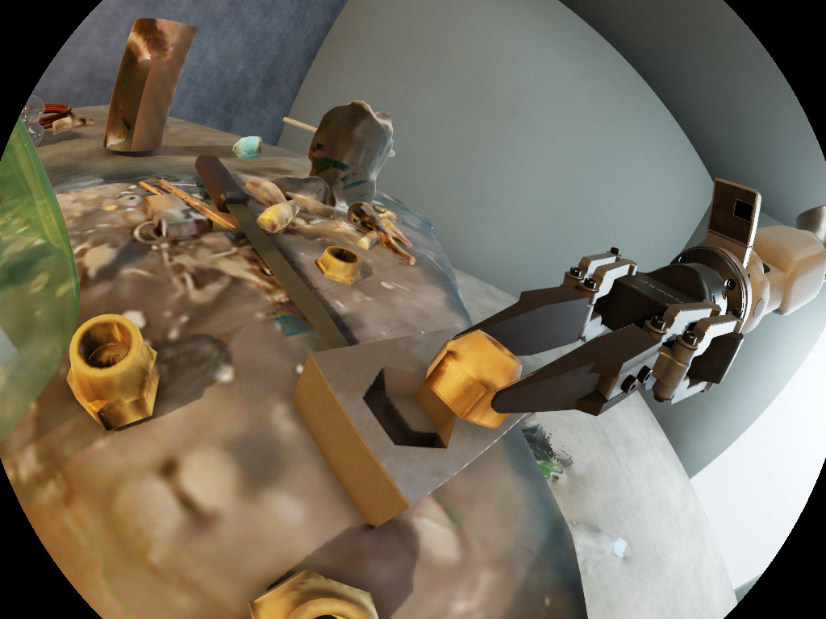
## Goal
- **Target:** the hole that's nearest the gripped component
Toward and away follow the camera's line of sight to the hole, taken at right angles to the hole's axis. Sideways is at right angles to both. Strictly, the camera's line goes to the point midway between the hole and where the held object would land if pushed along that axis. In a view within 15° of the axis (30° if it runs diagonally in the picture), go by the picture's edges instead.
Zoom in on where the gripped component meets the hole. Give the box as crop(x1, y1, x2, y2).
crop(290, 260, 580, 550)
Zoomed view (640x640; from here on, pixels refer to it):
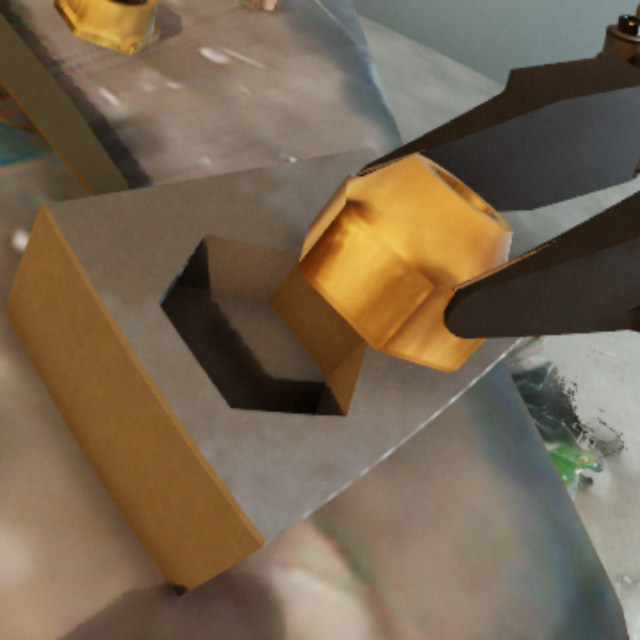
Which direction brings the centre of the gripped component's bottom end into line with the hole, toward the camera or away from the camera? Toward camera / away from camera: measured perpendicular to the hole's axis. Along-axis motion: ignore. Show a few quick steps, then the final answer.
Bottom at (374, 301), hole at (272, 321)
Gap along the axis ≈ 4.2 mm
Pushed straight in, it lands at (357, 320)
Its miss has a component of 56.2 px away from the camera
Scale that way ≈ 5.17 px/mm
Offset = 56.2 / 5.17 = 10.9 mm
Answer: Toward
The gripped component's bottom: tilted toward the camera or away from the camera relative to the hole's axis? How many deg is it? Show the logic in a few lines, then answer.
If it were straight, the gripped component would be seen about 53° from end-on
It's seen about 72° from end-on
Its top leans 72 - 53 = 19° away from the camera, so its bottom points toward the camera
Answer: 19° toward
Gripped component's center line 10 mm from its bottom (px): (423, 243)
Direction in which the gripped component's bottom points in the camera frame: [-0.57, 0.80, 0.19]
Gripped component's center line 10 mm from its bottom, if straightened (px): (419, 252)
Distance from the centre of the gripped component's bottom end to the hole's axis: 13.5 mm
